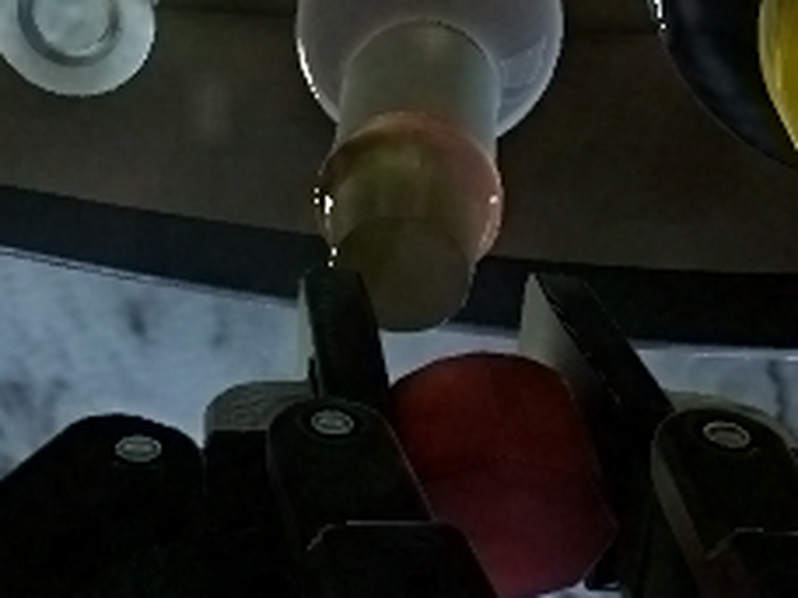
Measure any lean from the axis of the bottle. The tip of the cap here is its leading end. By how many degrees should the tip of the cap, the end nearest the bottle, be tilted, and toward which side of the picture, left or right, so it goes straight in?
10° to the right

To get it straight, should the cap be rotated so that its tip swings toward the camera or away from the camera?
Away from the camera

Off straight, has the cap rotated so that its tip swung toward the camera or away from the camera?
Toward the camera

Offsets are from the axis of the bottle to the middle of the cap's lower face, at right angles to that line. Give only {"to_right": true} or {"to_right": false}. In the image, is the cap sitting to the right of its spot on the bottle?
{"to_right": true}

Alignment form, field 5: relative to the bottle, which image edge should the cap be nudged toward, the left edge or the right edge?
Left edge
